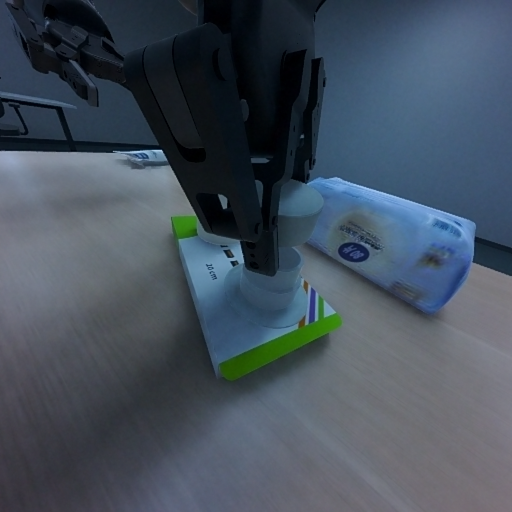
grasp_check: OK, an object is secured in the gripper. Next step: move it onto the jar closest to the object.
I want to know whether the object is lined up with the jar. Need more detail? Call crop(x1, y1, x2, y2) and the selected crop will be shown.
crop(180, 150, 320, 290)
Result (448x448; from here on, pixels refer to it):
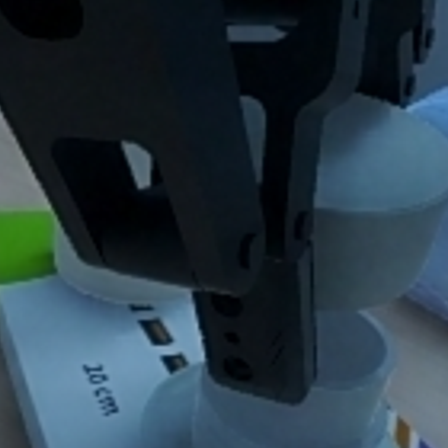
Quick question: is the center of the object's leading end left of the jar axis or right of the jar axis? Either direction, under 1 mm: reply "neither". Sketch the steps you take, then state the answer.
Bottom at [309, 233], jar at [311, 331]
Gap along the axis ≈ 24.7 mm
Pushed straight on, it lands at [286, 321]
Its miss has a component of 26.3 px left
Scale that way ≈ 3.98 px/mm
Offset = 26.3 / 3.98 = 6.6 mm
=> left
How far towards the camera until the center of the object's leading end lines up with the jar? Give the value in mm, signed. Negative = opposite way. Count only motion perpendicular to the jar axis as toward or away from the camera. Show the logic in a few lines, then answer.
Bottom at [309, 233], jar at [311, 331]
Gap along the axis ≈ 24.7 mm
Pushed straight on, it lands at [286, 321]
Its miss has a component of 2.9 px away from the camera
Scale that way ≈ 2.11 px/mm
Offset = 2.9 / 2.11 = 1.4 mm
=> 1.4
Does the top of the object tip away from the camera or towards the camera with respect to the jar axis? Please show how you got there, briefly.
If it were straight, the object would be seen about 67° from end-on
It's seen about 56° from end-on
Its top leans 67 - 56 = 11° towards the camera, so its bottom points away from the camera
=> towards
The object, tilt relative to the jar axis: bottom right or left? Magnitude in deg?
1° right
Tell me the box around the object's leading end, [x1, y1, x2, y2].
[193, 173, 425, 312]
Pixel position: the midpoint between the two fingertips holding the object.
[311, 299]
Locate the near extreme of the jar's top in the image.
[299, 384]
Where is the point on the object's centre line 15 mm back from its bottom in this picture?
[322, 174]
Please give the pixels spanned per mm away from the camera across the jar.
2.1
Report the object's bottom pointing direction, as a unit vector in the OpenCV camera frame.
[-0.10, 0.70, 0.71]
